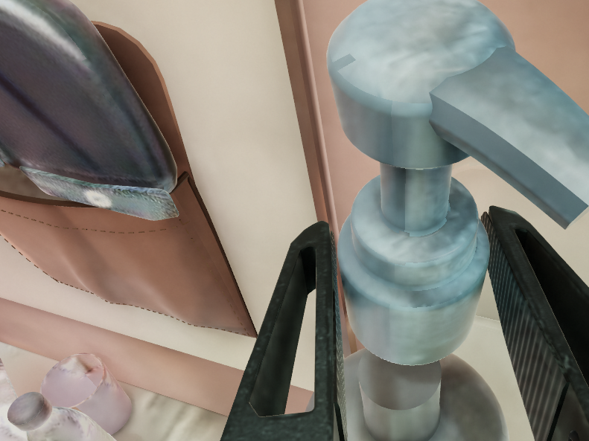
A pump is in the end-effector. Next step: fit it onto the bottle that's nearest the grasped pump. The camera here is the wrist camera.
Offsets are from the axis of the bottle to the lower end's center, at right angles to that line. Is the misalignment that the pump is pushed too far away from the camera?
No
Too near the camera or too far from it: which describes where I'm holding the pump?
Too near the camera.
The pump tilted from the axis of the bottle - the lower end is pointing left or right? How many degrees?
1° left
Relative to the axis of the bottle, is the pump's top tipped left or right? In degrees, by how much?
1° right
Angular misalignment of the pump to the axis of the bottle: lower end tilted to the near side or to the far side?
Far side
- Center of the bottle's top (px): (399, 370)
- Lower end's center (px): (410, 306)
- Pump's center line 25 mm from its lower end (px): (412, 245)
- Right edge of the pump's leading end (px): (474, 305)
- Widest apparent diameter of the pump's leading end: 127 px
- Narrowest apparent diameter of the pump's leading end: 111 px
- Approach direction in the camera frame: [0.07, 0.66, 0.75]
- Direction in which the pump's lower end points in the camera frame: [0.04, 0.57, 0.82]
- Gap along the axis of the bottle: 34 mm
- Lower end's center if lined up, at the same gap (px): (395, 300)
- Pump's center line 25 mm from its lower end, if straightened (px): (409, 233)
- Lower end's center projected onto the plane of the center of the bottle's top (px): (411, 376)
